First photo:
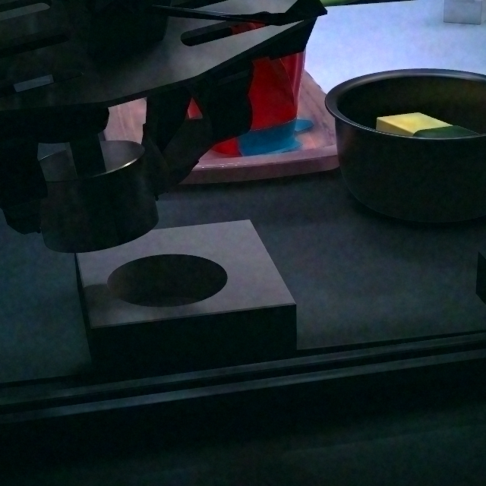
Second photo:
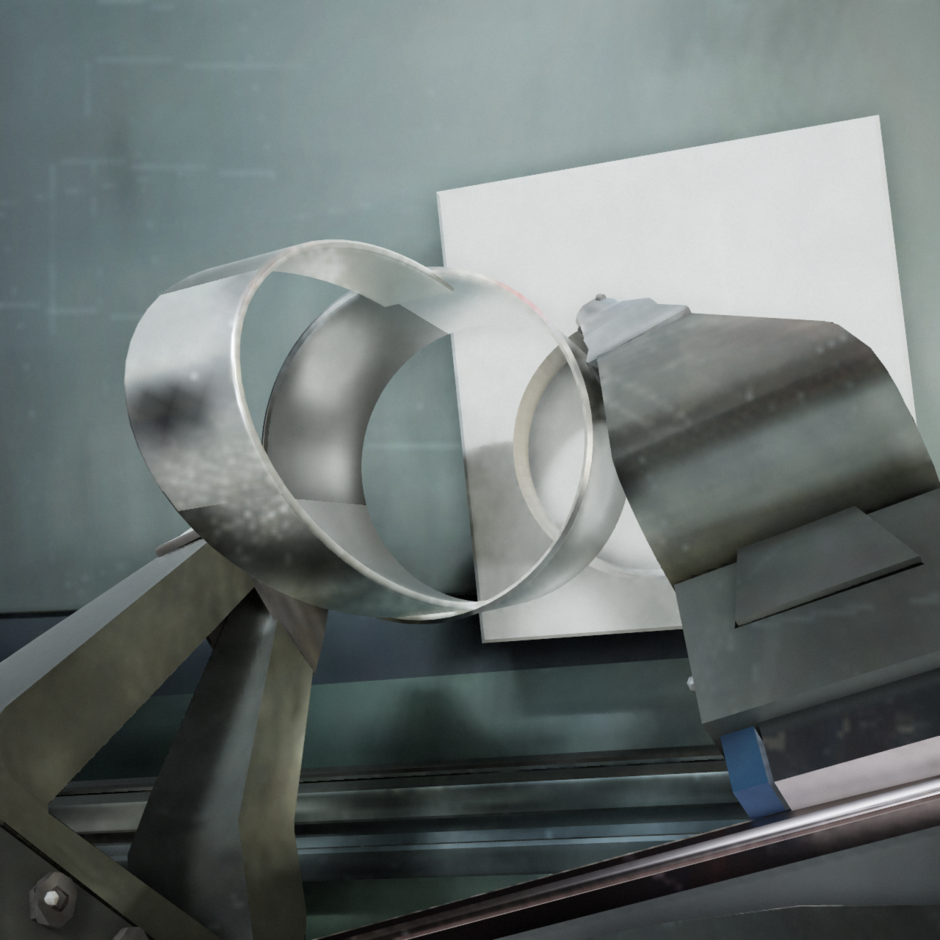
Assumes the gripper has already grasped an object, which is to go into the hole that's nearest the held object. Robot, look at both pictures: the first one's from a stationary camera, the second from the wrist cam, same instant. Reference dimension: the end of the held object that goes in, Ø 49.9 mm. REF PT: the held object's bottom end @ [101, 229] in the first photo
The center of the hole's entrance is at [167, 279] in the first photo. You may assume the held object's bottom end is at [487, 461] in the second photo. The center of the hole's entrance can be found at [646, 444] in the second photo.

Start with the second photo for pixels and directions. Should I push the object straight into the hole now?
No. Swing the object's upper end 8.2° to the right and 3.3° toward the bottom of the picture, pivoting on its lower end. Shift the object 26.9 mm to the right and 4.1 mm toward the top of the picture. Then slide it straight in.
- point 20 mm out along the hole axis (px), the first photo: [165, 238]
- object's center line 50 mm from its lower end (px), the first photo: [75, 118]
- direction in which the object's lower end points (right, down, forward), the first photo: [0.17, 0.91, 0.37]
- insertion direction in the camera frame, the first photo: [0.03, 0.91, 0.41]
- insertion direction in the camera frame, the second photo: [0.20, 0.02, 0.98]
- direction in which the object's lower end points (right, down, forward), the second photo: [0.34, 0.08, 0.94]
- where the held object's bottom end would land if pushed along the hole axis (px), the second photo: [512, 465]
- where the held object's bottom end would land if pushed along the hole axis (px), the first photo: [106, 287]
